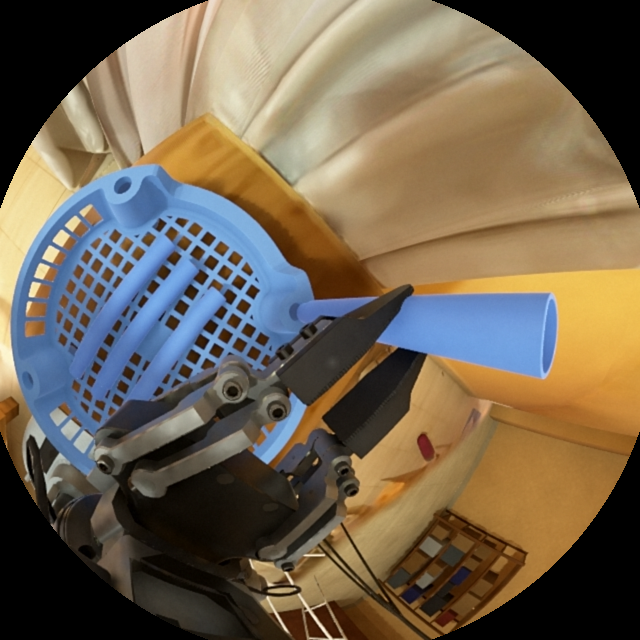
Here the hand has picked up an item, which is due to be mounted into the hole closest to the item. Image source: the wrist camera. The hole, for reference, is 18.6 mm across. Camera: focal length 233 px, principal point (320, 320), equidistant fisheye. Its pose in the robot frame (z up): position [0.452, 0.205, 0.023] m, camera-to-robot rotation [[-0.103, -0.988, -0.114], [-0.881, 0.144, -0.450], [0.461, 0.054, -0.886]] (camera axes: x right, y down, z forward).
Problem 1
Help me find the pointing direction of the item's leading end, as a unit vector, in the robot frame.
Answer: [-0.01, -0.10, -1.00]
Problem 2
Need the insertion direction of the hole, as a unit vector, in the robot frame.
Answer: [0.00, 0.00, -1.00]
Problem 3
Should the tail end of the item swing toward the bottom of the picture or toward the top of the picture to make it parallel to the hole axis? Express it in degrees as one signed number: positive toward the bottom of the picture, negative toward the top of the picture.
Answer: 0
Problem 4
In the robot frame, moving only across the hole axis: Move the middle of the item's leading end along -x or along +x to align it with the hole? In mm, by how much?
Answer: 0.7 mm +x
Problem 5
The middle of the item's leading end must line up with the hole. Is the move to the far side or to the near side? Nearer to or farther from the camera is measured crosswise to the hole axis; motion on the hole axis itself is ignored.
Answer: near side
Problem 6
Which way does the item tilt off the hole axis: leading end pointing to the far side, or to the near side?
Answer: far side
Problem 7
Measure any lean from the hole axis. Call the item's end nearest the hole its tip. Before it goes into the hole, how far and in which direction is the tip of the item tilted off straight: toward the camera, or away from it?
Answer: 6° away from the camera
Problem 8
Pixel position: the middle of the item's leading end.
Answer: (306, 312)
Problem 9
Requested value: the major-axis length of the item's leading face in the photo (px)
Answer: 20
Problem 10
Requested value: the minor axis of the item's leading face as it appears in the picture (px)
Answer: 19
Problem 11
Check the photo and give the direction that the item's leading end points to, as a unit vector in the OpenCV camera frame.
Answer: [-0.37, -0.06, 0.93]
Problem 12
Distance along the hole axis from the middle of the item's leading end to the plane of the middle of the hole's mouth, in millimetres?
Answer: 13.4 mm
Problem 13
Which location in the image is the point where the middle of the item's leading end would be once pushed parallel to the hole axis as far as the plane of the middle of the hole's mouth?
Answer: (300, 312)
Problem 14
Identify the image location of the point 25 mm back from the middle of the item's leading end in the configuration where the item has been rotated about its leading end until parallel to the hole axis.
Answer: (318, 313)
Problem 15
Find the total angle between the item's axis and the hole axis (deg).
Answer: 6
